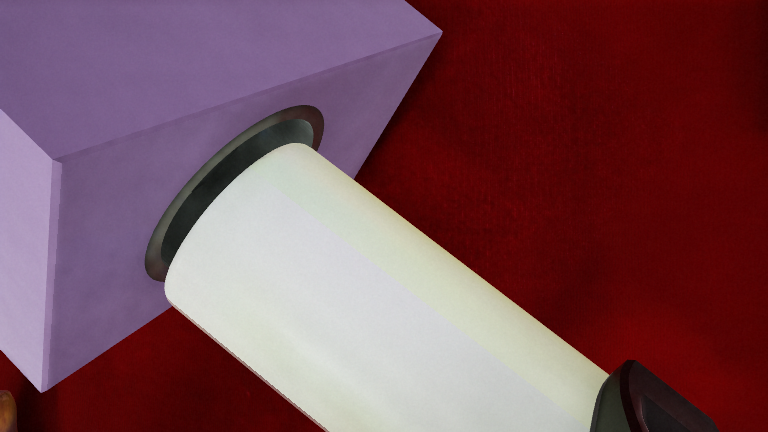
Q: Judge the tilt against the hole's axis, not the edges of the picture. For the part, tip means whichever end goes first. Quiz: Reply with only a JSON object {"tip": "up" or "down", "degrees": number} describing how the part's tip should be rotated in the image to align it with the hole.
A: {"tip": "up", "degrees": 4}
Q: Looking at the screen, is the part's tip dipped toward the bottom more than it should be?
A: Yes
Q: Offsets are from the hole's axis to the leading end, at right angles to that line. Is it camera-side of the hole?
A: Yes.
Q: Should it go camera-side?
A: No.
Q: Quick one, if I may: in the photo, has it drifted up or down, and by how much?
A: Down, 5.1 mm
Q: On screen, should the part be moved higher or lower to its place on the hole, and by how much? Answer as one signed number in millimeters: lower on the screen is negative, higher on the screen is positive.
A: +5.1 mm
